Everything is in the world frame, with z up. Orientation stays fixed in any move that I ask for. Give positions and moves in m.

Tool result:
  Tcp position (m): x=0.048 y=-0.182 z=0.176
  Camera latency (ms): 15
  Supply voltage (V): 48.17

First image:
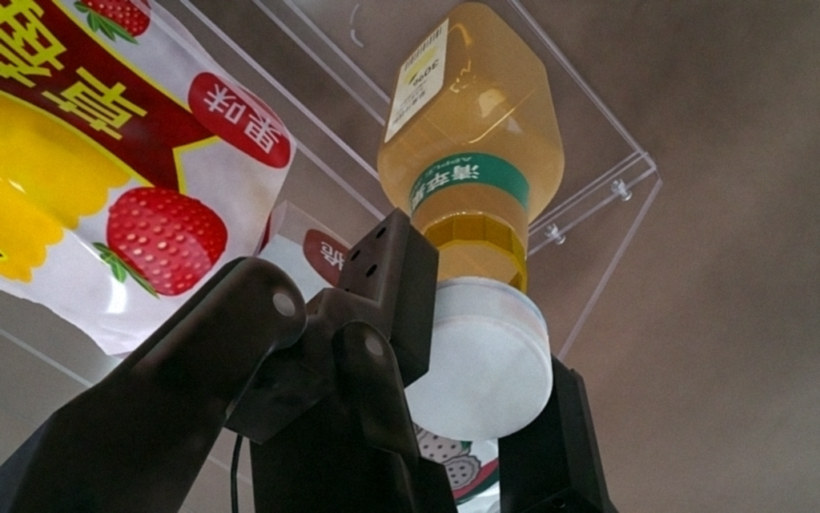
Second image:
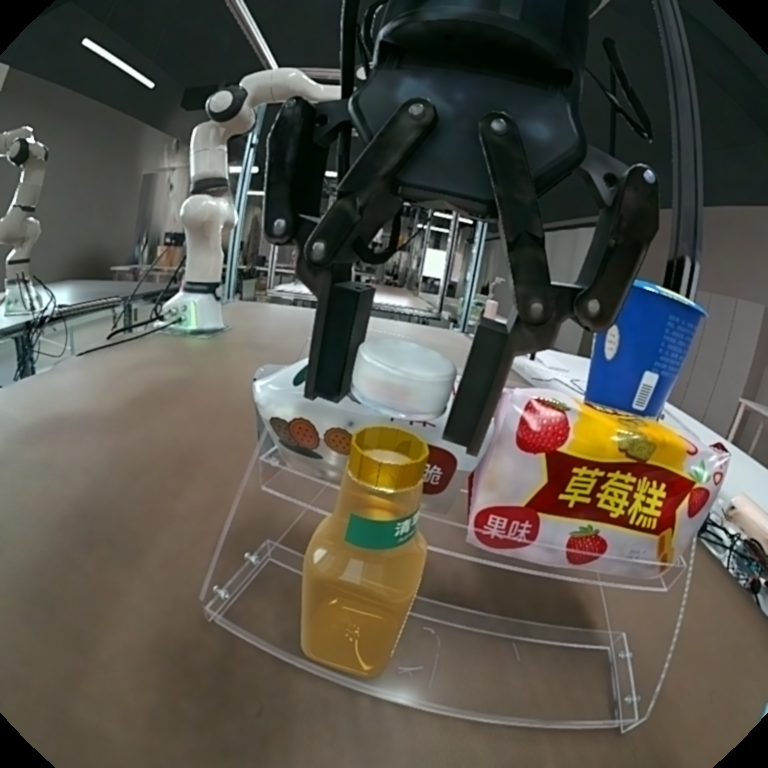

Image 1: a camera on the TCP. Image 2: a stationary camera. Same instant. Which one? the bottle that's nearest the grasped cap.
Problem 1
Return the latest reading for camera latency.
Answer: 15 ms

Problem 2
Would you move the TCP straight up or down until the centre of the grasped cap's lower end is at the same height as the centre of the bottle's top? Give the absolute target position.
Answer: x=0.048 y=-0.182 z=0.154

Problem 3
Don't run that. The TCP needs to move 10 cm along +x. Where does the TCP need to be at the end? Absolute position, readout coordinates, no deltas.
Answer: x=0.148 y=-0.182 z=0.176
